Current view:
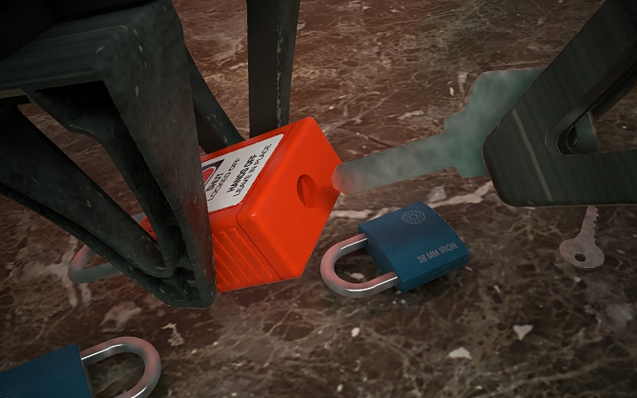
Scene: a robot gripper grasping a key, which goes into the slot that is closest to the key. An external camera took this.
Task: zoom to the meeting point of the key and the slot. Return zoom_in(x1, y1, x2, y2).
zoom_in(280, 110, 470, 300)
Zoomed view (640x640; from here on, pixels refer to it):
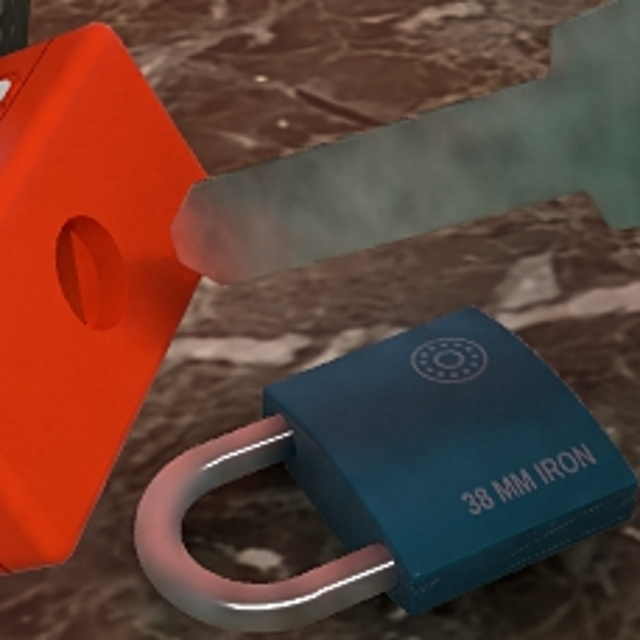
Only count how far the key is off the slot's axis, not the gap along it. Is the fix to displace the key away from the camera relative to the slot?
Yes
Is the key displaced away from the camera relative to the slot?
No
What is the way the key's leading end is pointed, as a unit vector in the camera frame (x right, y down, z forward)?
[-0.80, 0.22, 0.56]
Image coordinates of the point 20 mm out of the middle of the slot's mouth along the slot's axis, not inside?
(336, 202)
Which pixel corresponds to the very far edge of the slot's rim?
(124, 263)
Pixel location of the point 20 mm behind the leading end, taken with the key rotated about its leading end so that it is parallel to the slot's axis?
(443, 166)
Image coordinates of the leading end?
(180, 242)
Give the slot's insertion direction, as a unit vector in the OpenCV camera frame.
[-0.80, 0.22, 0.56]
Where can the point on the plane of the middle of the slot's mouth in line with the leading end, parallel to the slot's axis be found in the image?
(78, 272)
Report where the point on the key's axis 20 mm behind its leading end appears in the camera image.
(442, 166)
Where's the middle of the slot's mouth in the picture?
(92, 273)
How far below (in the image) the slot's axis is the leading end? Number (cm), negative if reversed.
-0.03
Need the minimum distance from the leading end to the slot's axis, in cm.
0.16
